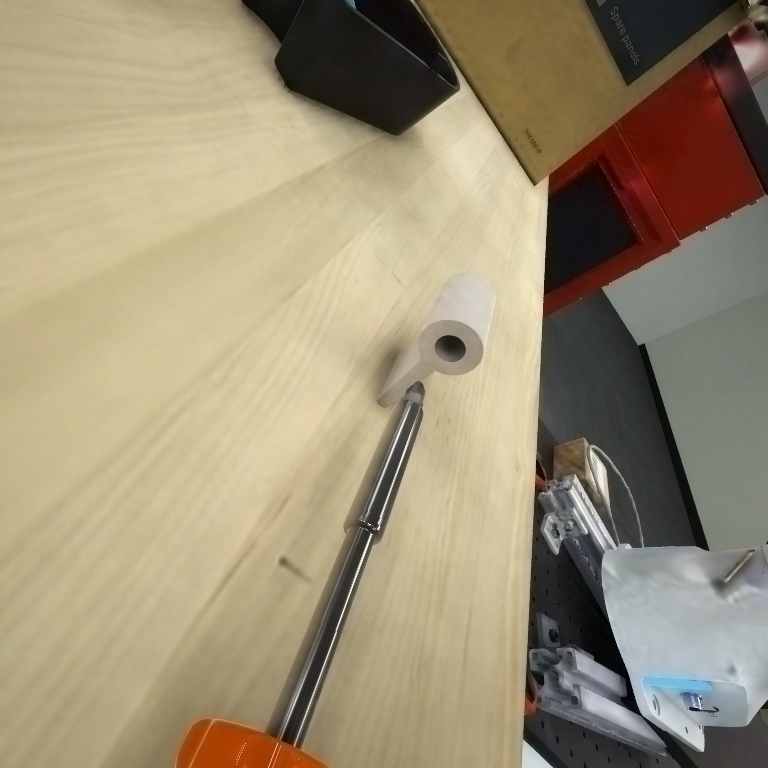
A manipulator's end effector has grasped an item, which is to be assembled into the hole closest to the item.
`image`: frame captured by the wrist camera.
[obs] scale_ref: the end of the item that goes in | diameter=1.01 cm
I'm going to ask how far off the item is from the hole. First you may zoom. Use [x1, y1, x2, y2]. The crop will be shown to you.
[330, 310, 500, 480]
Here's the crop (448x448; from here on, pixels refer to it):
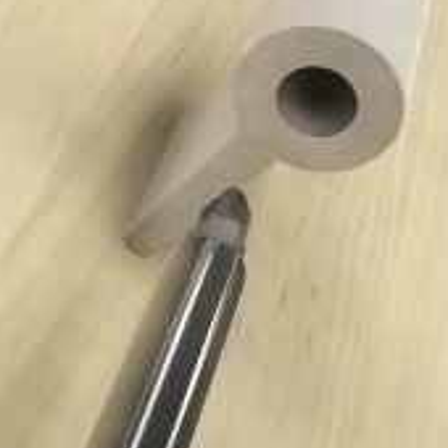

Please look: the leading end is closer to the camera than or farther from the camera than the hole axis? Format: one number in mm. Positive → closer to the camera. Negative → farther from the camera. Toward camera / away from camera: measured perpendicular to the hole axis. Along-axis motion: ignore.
0.5

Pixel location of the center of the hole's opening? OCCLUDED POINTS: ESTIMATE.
(316, 102)

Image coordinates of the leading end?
(235, 194)

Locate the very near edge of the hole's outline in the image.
(329, 69)

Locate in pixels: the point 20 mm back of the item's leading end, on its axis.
(196, 293)

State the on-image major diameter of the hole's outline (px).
83

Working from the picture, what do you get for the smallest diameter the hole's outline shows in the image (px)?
69

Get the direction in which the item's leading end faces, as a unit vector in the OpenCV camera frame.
[0.29, -0.59, 0.75]

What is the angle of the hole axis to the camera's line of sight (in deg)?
33

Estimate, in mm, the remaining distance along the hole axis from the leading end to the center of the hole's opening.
27.8 mm

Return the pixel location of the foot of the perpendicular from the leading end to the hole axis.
(278, 213)

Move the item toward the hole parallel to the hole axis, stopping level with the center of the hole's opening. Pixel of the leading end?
(277, 86)

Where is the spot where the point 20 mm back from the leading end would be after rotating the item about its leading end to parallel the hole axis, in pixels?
(195, 292)
